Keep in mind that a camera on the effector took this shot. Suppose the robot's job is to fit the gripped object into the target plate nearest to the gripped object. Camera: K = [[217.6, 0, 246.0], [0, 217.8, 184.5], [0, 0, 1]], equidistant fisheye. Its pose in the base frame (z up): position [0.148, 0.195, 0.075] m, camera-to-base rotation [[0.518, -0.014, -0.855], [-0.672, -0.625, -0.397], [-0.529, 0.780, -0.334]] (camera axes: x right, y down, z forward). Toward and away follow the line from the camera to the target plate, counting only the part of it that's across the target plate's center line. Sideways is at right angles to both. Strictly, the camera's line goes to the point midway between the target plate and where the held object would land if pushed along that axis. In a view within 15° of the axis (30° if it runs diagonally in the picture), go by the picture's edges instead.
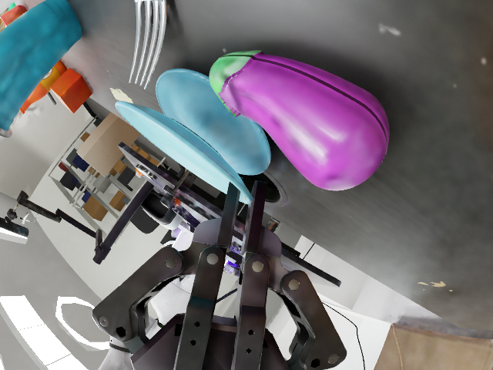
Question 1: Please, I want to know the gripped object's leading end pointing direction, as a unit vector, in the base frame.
[0.15, 0.08, -0.98]
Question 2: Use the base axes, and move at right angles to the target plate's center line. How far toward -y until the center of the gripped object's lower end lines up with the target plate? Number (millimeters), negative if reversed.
2.8
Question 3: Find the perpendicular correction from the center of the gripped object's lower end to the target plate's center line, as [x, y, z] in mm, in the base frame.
[-15.4, -2.8, 0.0]
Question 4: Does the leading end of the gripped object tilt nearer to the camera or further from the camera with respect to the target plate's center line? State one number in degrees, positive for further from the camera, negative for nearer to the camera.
-9.4
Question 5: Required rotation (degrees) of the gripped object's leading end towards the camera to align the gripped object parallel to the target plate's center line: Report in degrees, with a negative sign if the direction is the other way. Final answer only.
-9.4
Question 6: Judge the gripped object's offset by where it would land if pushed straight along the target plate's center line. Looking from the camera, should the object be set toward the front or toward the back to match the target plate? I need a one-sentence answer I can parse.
It should be set toward the back.
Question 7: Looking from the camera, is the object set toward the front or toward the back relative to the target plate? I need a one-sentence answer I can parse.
It is set toward the front.
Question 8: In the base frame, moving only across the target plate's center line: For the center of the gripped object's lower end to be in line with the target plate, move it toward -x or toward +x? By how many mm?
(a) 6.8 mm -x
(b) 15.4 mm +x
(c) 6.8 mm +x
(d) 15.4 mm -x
d
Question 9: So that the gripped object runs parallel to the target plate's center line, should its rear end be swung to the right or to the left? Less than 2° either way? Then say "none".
Left
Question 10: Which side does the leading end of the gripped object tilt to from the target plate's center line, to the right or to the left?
Left
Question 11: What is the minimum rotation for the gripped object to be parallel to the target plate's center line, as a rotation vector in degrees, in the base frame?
[-5, 9, 0]
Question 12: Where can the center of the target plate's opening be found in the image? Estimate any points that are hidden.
(206, 128)
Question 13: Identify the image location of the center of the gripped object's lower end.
(192, 142)
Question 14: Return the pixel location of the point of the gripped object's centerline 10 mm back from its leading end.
(182, 155)
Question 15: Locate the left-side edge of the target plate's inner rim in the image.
(157, 86)
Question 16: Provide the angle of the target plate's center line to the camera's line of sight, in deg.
65.2°
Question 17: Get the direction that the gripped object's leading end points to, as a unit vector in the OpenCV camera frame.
[0.54, -0.82, 0.16]
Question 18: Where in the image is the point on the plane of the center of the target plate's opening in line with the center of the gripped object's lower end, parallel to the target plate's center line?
(211, 119)
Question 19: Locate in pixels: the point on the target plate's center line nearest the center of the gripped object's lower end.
(188, 149)
